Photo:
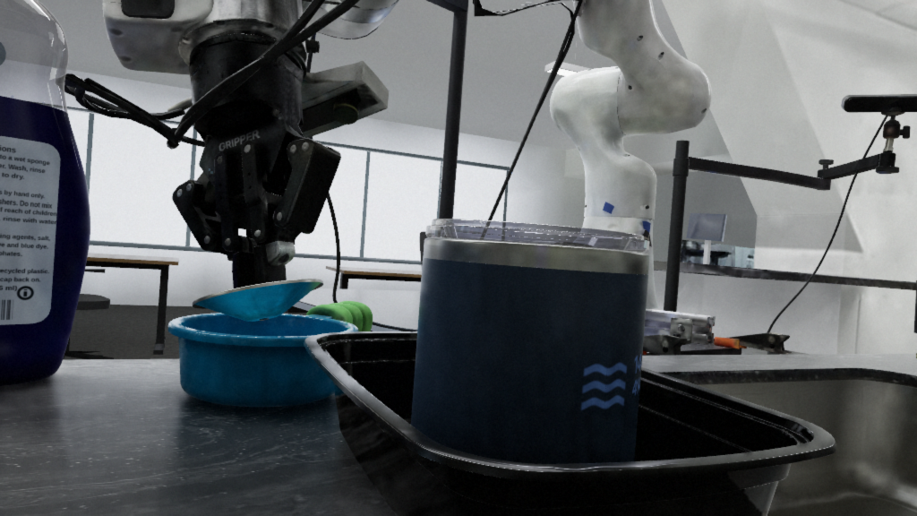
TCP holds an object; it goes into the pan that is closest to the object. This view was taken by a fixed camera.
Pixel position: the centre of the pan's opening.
(267, 323)
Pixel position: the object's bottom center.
(264, 319)
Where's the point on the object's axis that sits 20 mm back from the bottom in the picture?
(259, 290)
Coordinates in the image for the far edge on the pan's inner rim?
(268, 313)
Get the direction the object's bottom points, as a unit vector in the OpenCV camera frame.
[0.20, 0.97, -0.12]
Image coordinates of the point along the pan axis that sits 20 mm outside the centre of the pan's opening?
(269, 293)
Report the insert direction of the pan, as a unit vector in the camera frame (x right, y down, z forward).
[-0.07, 1.00, 0.01]
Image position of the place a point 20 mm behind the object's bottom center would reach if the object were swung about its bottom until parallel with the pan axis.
(266, 289)
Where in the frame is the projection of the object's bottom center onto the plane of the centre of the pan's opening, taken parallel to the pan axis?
(264, 324)
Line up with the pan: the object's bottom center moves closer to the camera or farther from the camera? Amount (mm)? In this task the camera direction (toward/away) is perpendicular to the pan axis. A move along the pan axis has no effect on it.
Unclear from this view: probably between 3 mm closer and 18 mm farther. A closer look or another angle would help.
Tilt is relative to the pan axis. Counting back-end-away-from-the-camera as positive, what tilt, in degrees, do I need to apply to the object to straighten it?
-12 degrees
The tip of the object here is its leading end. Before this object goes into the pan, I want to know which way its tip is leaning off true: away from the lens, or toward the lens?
Toward the lens
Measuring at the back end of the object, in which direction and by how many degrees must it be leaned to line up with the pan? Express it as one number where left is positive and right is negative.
-13°
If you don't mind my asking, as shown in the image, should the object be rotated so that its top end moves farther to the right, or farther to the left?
Its top end should move 13° farther to the right.
